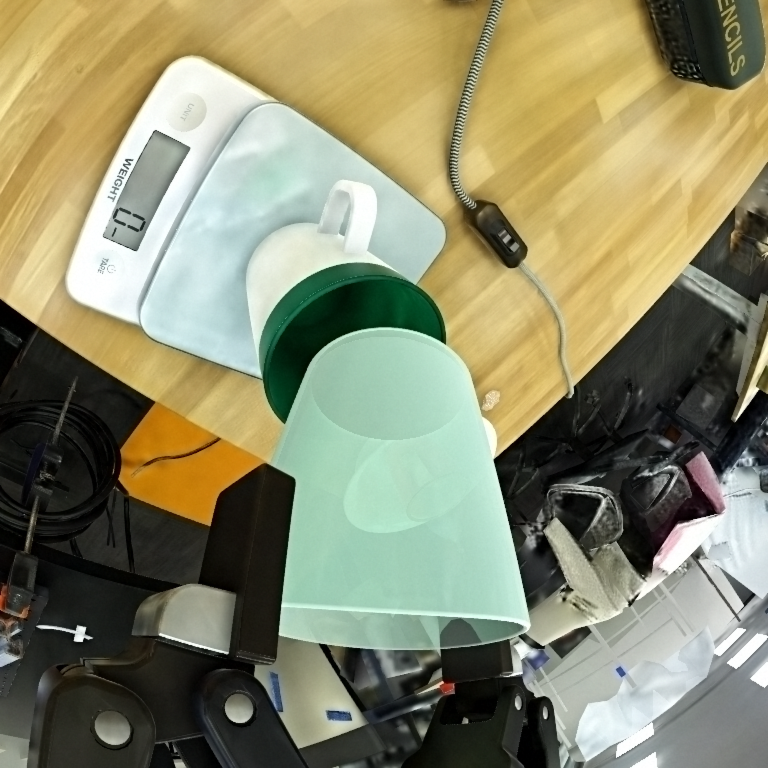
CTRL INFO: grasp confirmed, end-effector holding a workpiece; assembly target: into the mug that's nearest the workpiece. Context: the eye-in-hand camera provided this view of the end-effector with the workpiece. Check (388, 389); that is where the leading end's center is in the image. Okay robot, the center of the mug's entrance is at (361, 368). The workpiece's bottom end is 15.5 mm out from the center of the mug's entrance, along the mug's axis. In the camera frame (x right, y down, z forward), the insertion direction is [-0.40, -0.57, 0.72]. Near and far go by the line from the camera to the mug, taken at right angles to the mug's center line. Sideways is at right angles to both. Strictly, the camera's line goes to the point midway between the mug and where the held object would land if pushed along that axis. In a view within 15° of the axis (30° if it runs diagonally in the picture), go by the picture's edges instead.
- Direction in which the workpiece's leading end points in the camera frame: [0.04, -0.73, 0.68]
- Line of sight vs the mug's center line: 40.6°
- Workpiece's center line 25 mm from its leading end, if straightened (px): (420, 436)
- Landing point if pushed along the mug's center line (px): (371, 366)
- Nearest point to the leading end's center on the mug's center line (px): (377, 392)
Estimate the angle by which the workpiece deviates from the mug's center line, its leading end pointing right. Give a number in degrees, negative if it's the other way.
27.2
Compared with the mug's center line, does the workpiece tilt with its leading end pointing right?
Yes
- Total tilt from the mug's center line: 27.4°
